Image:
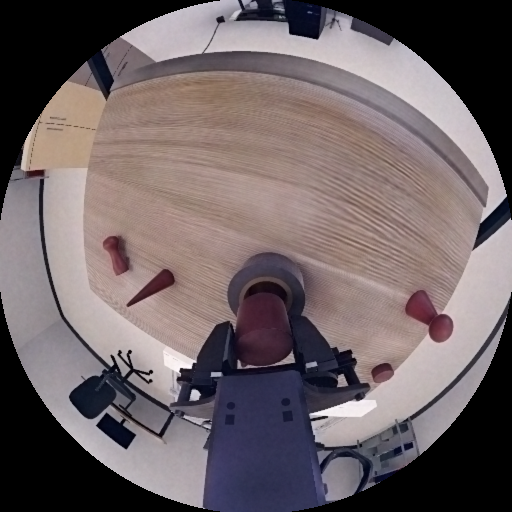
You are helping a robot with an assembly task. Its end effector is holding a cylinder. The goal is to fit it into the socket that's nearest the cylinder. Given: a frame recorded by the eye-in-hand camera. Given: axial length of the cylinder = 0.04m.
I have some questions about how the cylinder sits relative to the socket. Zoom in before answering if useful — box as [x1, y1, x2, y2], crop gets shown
[190, 230, 320, 360]
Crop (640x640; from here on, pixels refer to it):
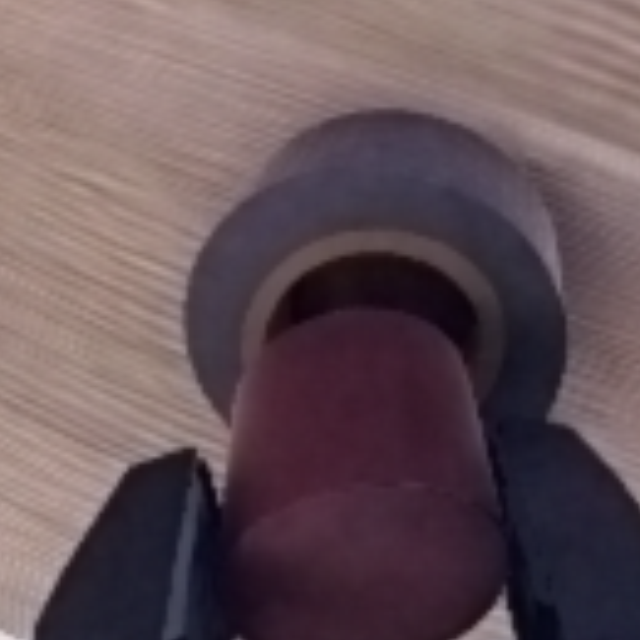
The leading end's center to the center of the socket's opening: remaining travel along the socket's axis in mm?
15.0 mm
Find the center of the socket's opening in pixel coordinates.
(369, 351)
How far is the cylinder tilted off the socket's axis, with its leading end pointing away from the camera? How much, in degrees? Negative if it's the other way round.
0
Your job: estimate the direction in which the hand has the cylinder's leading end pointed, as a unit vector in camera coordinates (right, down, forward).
[-0.01, -0.34, 0.94]
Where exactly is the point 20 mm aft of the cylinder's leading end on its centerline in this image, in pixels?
(354, 488)
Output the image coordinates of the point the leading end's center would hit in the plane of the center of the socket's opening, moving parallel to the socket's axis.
(363, 359)
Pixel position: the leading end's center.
(349, 406)
